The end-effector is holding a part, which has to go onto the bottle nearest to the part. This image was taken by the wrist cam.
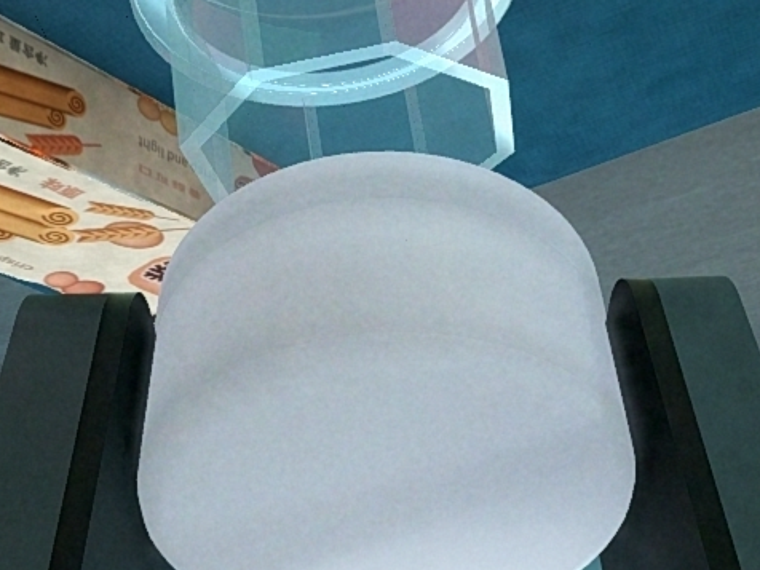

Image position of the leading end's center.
(382, 326)
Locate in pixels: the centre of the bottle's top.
(355, 150)
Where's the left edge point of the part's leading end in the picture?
(165, 345)
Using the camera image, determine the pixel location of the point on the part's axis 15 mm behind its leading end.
(389, 494)
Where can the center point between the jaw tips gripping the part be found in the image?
(387, 446)
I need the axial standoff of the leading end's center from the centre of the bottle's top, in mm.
14.9 mm
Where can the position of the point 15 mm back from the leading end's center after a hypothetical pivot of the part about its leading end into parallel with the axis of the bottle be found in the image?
(411, 525)
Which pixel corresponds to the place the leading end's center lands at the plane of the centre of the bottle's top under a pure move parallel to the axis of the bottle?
(355, 150)
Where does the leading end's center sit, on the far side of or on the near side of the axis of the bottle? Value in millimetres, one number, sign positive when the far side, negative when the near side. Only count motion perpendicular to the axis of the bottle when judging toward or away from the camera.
0.0
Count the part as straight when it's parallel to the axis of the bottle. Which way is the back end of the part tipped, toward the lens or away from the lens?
Toward the lens
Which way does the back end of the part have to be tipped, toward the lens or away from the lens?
Away from the lens
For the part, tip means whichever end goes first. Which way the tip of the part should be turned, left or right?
It should be turned to the left.
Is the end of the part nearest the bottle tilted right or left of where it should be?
right
